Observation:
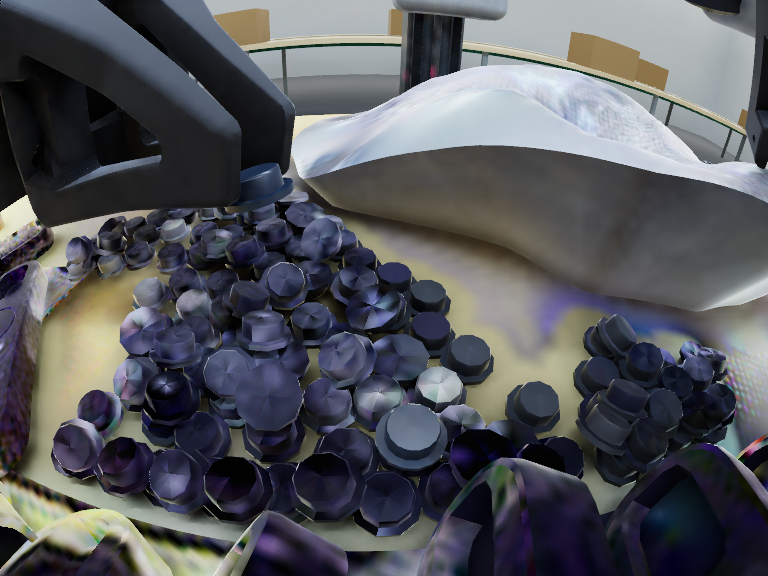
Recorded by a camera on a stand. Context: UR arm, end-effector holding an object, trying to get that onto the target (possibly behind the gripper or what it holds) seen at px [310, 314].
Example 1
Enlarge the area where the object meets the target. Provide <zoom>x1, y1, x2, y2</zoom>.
<zoom>140, 130, 390, 380</zoom>
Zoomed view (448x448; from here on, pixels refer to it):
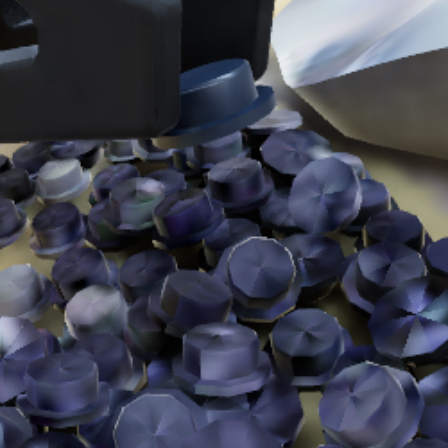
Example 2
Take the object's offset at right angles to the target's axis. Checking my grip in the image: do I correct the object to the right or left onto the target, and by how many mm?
Right, 6 mm
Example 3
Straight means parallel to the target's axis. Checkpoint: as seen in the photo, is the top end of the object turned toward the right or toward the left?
left
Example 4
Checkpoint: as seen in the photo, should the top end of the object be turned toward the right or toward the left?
right
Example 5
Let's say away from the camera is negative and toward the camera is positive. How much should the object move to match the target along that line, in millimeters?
-2 mm
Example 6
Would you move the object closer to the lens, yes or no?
No
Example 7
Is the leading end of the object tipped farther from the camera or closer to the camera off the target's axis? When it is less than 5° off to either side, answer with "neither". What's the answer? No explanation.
Closer
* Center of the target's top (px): (305, 330)
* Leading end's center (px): (214, 120)
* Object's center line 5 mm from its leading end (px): (200, 74)
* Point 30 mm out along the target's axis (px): (277, 127)
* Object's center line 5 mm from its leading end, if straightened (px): (207, 75)
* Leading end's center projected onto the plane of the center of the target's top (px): (260, 347)
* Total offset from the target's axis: 6 mm
